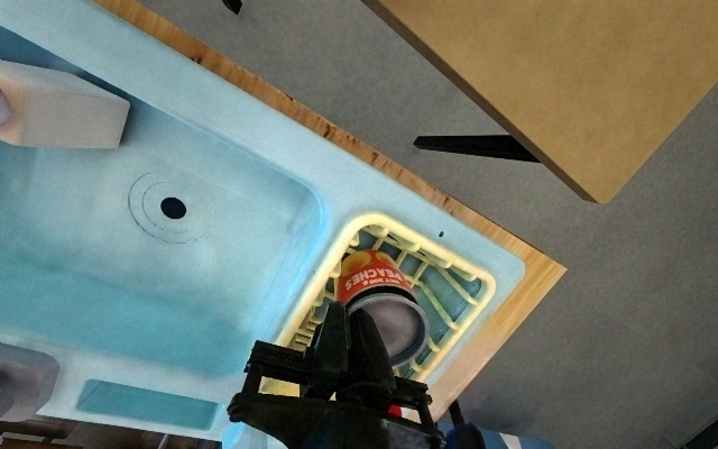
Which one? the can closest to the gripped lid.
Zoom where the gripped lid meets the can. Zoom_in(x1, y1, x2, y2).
zoom_in(330, 240, 460, 370)
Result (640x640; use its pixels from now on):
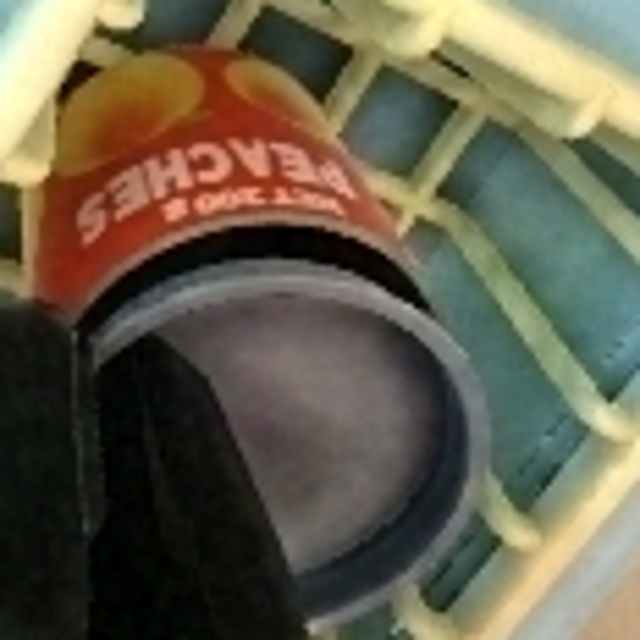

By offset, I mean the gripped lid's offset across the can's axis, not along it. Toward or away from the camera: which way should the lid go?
Toward the camera

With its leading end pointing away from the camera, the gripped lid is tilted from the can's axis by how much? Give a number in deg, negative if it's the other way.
1

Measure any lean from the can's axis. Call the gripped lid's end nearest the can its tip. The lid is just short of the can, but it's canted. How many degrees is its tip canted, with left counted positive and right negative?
-4°
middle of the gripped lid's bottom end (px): (251, 428)
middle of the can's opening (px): (248, 395)
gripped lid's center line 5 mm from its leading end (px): (257, 454)
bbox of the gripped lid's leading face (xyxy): [50, 258, 448, 579]
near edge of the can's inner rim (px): (196, 234)
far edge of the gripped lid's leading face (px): (297, 570)
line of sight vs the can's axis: 44 degrees
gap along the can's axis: 3.2 mm
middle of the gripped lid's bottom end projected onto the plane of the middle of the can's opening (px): (246, 412)
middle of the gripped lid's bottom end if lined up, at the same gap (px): (253, 411)
